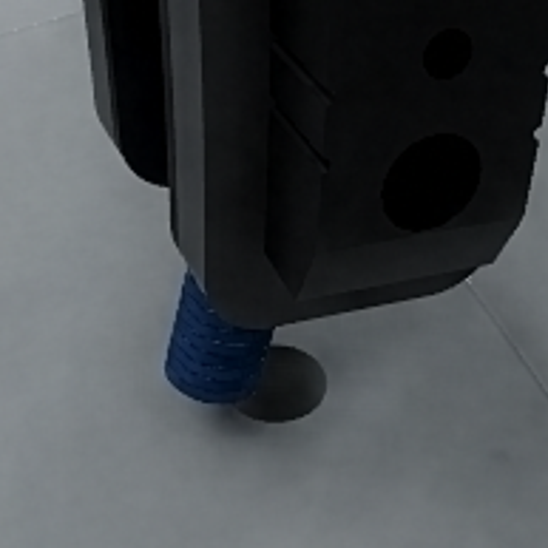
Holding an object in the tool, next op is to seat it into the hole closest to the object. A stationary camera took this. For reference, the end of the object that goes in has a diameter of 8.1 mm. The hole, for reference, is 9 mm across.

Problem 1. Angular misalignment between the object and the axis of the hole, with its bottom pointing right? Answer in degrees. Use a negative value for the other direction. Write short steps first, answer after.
Bottom at (211, 372)
10 mm back along its center line: (236, 278)
If it were straight, that would be at (201, 284)
The difference has a component of 34.5 px right
At about 12.67 px/mm, that's 34.5 / 12.67 = 2.7 mm
Its upper end leans asin(2.7 / 10) = 16° that way, so its bottom points left
Answer: -16
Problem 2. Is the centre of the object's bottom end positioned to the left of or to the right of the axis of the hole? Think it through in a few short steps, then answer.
Bottom at (211, 372), hole at (275, 381)
Gap along the axis ≈ 3.4 mm
Pushed straight in, it lands at (213, 400)
Its miss has a component of 62.7 px left
Scale that way ≈ 11.36 px/mm
Offset = 62.7 / 11.36 = 5.5 mm
Answer: Left
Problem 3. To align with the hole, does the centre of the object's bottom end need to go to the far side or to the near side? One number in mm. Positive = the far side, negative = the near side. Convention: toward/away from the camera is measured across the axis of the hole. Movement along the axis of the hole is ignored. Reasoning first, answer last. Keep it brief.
Bottom at (211, 372), hole at (275, 381)
Gap along the axis ≈ 3.4 mm
Pushed straight in, it lands at (213, 400)
Its miss has a component of 16.0 px to the near side
Scale that way ≈ 8.51 px/mm
Offset = 16.0 / 8.51 = 1.9 mm
Answer: 1.9
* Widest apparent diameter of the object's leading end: 96 px
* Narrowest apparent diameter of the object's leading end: 61 px
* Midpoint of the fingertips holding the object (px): (287, 122)
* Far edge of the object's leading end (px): (208, 341)
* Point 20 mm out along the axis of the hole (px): (266, 198)
